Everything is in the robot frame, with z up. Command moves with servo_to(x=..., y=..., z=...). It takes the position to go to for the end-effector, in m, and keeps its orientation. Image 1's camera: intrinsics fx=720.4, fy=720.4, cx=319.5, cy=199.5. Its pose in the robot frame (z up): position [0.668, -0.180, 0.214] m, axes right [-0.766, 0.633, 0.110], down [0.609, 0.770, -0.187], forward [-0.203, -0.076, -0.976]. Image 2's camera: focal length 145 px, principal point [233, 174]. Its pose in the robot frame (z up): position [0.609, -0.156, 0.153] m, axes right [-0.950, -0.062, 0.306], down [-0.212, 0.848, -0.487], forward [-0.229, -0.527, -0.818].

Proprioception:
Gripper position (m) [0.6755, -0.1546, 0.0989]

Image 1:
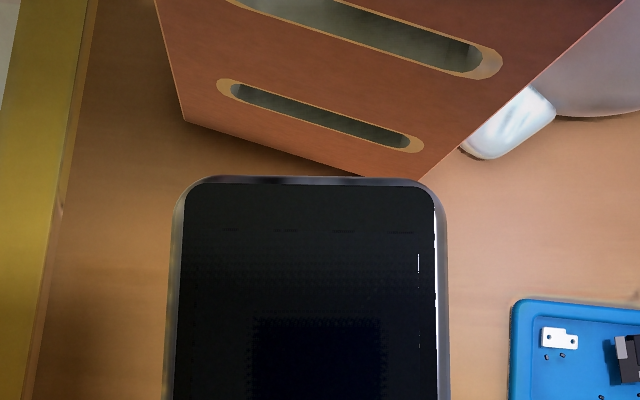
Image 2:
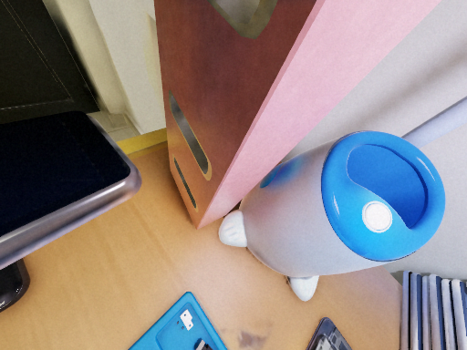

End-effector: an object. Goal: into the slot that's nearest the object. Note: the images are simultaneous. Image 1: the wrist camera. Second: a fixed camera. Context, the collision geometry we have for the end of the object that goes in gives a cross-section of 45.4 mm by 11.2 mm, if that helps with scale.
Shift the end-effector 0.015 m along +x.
servo_to(x=0.6905, y=-0.1546, z=0.0989)
